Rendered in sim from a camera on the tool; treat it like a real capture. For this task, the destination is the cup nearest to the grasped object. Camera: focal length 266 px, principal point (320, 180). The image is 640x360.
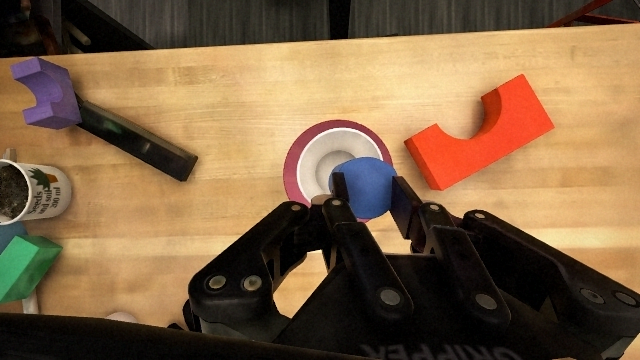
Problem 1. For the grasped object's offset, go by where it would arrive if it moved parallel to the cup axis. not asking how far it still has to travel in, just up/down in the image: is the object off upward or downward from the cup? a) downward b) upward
a

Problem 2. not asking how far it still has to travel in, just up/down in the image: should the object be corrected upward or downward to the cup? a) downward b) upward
b

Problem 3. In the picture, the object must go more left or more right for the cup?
More left

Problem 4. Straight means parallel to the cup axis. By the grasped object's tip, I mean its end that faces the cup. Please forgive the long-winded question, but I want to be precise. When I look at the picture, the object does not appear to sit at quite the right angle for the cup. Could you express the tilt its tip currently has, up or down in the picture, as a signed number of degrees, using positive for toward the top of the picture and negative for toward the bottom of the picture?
+1.6°

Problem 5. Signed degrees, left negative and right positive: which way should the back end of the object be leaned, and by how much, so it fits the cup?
-5.1°

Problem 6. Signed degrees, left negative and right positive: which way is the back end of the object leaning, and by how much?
+5.1°
